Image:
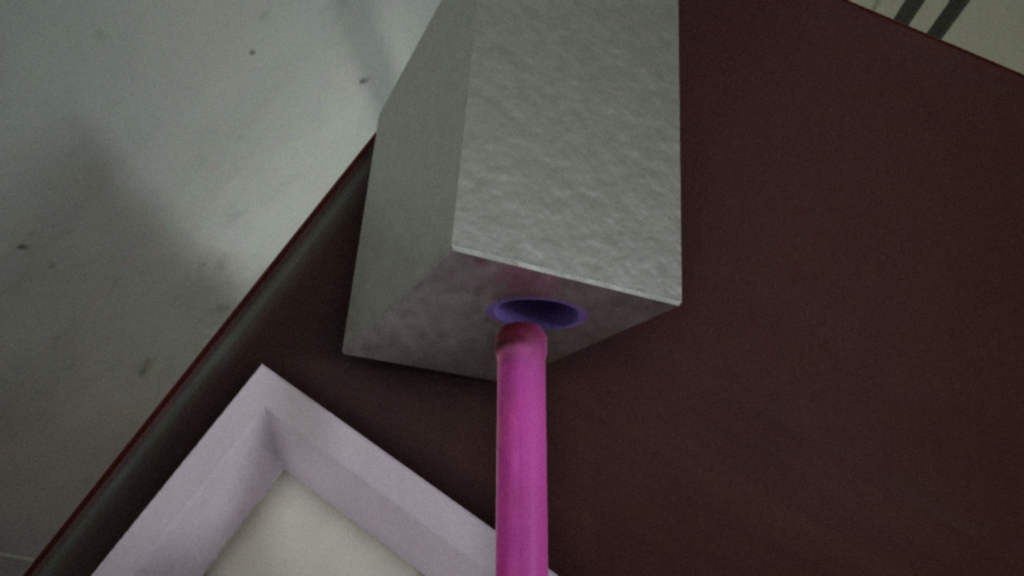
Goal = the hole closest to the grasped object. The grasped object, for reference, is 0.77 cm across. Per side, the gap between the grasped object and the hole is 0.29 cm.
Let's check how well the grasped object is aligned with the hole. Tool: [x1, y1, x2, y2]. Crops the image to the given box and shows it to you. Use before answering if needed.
[370, 230, 650, 510]
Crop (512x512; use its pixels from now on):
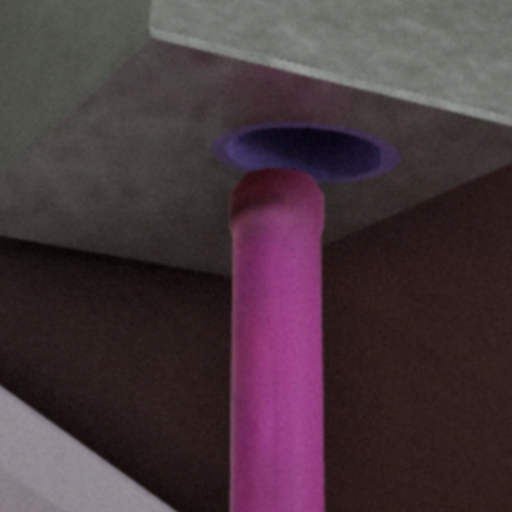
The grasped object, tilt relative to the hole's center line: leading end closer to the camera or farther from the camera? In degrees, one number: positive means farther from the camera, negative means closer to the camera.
0
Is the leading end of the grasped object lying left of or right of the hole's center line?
left
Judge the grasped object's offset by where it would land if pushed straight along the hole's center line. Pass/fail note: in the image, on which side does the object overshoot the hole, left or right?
Left
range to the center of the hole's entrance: 11.5 cm
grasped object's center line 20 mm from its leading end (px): (277, 424)
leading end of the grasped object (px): (276, 179)
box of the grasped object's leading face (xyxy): [229, 164, 323, 193]
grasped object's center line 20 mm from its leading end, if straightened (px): (259, 423)
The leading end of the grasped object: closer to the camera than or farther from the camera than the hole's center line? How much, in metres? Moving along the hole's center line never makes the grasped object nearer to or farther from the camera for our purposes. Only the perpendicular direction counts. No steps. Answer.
closer, 0.0019 m
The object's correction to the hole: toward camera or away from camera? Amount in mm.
Away from camera, 1.9 mm.
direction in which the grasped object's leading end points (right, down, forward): [0.00, -0.93, 0.36]
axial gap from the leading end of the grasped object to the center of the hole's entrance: 0.0030 m
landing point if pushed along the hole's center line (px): (278, 145)
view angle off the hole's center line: 71°
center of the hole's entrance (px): (305, 154)
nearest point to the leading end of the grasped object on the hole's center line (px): (303, 188)
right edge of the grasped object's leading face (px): (323, 179)
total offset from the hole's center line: 0.0030 m
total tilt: 4°
